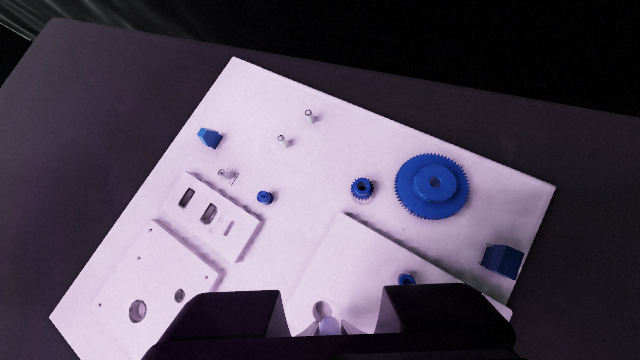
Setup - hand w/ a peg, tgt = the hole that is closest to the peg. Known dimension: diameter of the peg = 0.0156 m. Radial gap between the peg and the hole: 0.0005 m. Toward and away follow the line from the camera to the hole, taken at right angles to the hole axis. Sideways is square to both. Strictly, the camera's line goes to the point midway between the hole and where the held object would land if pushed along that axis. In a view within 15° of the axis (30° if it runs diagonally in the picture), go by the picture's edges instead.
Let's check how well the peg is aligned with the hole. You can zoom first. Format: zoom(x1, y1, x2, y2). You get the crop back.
zoom(280, 260, 380, 360)
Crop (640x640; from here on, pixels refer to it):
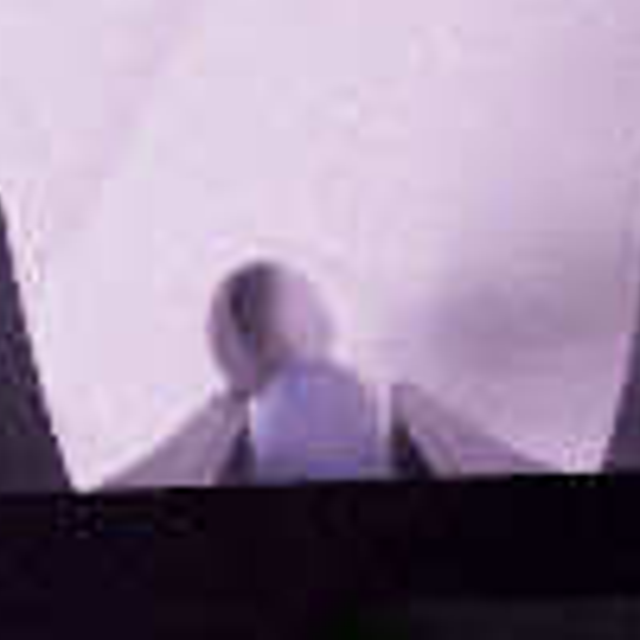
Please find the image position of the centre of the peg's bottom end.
(319, 438)
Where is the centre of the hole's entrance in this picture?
(270, 331)
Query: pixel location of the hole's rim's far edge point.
(244, 395)
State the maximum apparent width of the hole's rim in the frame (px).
144
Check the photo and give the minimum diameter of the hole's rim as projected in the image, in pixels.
123
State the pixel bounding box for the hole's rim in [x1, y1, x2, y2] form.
[208, 260, 333, 402]
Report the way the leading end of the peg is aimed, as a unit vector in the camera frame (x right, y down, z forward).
[0.03, 0.38, 0.92]
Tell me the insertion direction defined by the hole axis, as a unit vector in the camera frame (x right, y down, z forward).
[0.18, 0.24, 0.95]
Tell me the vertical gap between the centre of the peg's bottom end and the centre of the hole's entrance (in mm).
24
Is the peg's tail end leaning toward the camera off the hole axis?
Yes
